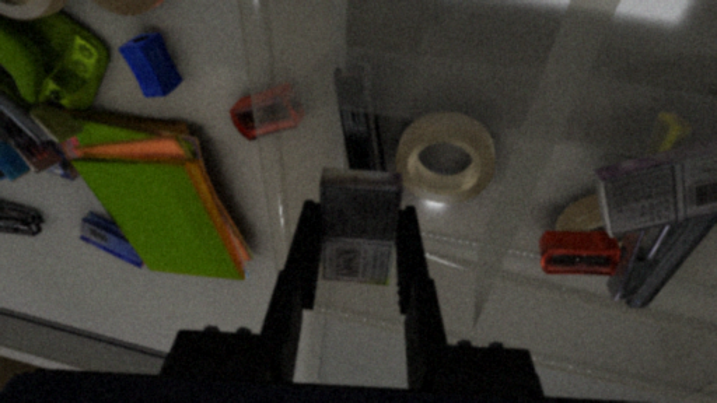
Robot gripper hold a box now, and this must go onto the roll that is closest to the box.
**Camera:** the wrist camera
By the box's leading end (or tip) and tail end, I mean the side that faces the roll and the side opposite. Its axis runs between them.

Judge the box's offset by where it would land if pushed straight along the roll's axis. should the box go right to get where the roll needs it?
yes
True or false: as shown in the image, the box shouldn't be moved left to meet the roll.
True
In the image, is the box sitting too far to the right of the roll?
No
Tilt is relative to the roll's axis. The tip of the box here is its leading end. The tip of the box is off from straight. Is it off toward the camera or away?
away
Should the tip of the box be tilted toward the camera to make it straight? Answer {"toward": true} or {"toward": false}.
{"toward": true}
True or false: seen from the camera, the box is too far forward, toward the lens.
True
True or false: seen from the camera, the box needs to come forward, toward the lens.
False
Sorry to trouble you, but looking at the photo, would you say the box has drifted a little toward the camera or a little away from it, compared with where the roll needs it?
toward
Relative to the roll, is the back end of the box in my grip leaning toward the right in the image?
Yes
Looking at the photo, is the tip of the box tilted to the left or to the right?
To the left.
